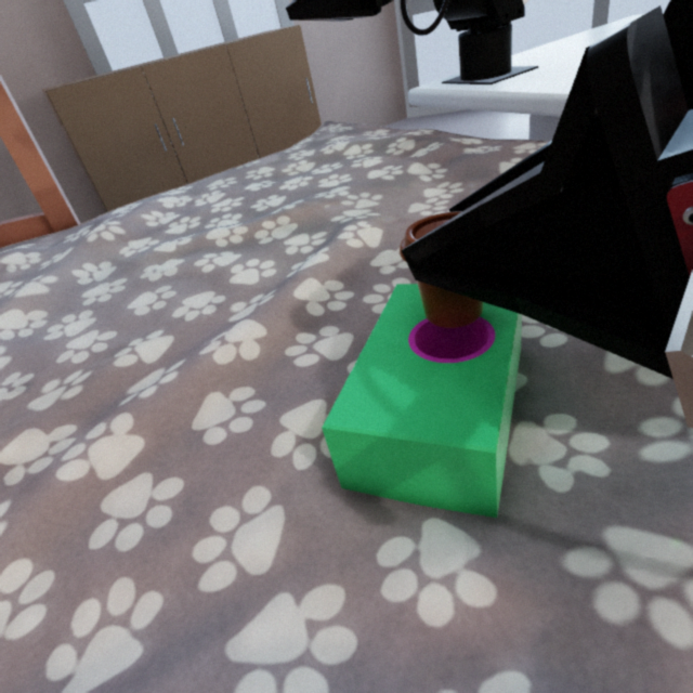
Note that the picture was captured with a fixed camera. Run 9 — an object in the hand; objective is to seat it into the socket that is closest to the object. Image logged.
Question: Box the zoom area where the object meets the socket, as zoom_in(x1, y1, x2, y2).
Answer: zoom_in(390, 270, 520, 400)
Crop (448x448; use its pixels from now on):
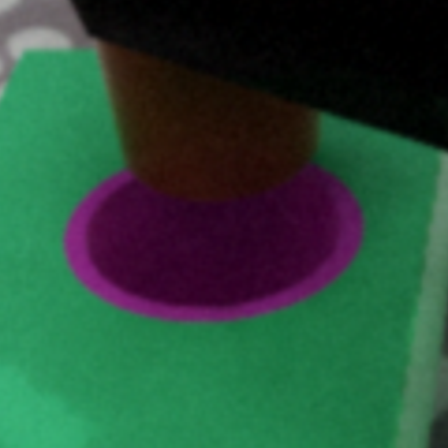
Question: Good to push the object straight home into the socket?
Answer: No. Shift the object 1.6 mm left and 9.9 mm to the near side. Then push it straight in.
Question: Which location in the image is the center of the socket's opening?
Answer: (210, 228)
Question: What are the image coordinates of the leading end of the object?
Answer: (221, 153)
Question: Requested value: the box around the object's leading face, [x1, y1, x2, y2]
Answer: [122, 102, 322, 208]
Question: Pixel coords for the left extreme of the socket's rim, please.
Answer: (85, 238)
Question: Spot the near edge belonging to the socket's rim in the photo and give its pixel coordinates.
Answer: (216, 307)
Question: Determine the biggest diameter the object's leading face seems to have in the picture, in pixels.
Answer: 200 px
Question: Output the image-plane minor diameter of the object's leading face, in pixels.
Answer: 104 px
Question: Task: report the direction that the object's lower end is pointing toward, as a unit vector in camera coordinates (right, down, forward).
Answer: [0.21, 0.80, 0.56]
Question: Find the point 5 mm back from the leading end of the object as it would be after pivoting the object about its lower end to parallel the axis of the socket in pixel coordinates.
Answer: (218, 111)
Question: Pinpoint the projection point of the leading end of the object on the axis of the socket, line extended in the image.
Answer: (209, 211)
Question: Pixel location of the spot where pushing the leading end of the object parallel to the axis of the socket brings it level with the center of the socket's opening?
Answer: (222, 170)
